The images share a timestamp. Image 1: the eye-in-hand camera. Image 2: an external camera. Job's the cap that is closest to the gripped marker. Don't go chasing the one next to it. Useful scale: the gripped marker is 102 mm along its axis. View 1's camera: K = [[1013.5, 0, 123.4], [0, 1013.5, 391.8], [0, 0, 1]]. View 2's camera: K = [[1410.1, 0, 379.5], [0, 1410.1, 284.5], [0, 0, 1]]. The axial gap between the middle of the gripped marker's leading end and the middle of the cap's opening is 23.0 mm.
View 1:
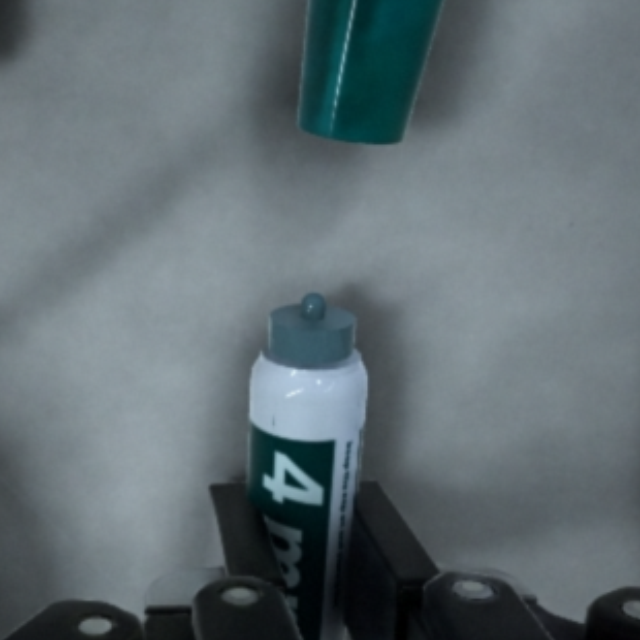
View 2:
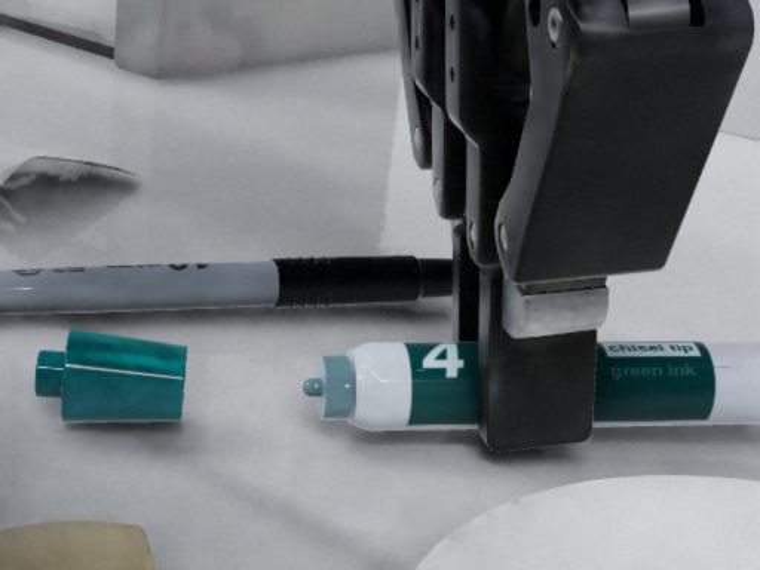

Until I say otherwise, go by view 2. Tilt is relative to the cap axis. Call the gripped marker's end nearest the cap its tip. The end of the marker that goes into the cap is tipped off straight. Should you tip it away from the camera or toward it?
away
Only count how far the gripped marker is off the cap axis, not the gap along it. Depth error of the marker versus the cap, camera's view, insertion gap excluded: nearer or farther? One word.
nearer
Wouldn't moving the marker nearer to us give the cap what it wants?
No
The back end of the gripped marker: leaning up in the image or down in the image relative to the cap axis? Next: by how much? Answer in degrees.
up, 5°
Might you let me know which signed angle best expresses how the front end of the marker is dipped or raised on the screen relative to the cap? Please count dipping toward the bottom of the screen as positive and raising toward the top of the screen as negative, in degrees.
+5°
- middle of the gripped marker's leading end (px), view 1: (314, 292)
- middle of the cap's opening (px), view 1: (349, 133)
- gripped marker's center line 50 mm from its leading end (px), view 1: (295, 582)
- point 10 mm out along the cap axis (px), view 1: (336, 204)
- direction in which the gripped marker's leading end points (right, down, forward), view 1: [-0.01, -0.92, -0.39]
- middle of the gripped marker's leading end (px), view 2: (302, 387)
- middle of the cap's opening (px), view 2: (184, 383)
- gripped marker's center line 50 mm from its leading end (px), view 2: (545, 384)
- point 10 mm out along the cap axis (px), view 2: (235, 387)
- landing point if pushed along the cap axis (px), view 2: (184, 379)
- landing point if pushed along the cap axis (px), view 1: (343, 134)
